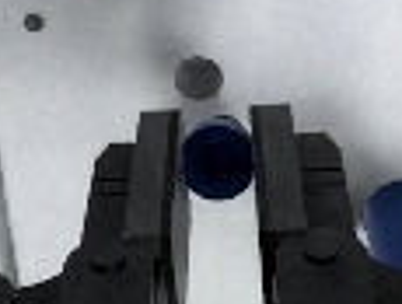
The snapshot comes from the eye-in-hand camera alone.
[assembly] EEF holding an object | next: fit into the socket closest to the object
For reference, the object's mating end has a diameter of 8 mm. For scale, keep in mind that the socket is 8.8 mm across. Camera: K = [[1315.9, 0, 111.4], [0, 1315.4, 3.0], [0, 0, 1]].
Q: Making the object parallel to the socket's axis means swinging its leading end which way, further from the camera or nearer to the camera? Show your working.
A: Leading end at (223, 136)
20 mm back along its center line: (219, 154)
If it were straight, that would be at (222, 199)
The difference has a component of 39.4 px nearer to the camera
At about 5.0 px/mm, that's 39.4 / 5.0 = 7.9 mm
Its tail end leans asin(7.9 / 20) = 23° that way, so its leading end points further from the camera
Answer: nearer
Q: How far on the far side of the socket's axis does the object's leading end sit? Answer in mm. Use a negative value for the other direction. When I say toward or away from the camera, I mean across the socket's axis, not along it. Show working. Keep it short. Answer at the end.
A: Leading end at (223, 136), socket at (197, 79)
Gap along the axis ≈ 5.8 mm
Pushed straight in, it lands at (223, 120)
Its miss has a component of 39.8 px further from the camera
Scale that way ≈ 4.68 px/mm
Offset = 39.8 / 4.68 = 8.5 mm
Answer: 8.5
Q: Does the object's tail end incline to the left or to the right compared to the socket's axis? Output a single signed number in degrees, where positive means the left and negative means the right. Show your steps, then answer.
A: Leading end at (223, 136)
20 mm back along its center line: (219, 154)
If it were straight, that would be at (222, 199)
The difference has a component of 4.7 px to the left
At about 5.99 px/mm, that's 4.7 / 5.99 = 0.8 mm
Its tail end leans asin(0.8 / 20) = 2° that way, so its leading end points to the right
Answer: 2
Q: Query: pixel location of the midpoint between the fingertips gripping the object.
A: (218, 179)
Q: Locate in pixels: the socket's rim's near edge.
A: (198, 57)
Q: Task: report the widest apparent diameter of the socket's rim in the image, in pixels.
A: 49
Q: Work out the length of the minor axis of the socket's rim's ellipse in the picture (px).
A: 42
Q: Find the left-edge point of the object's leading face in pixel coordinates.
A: (201, 135)
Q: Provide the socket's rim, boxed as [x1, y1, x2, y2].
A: [173, 57, 222, 100]
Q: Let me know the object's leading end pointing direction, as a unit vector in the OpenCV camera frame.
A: [0.12, -0.05, 0.99]
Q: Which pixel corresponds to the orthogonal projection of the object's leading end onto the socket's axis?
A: (197, 95)
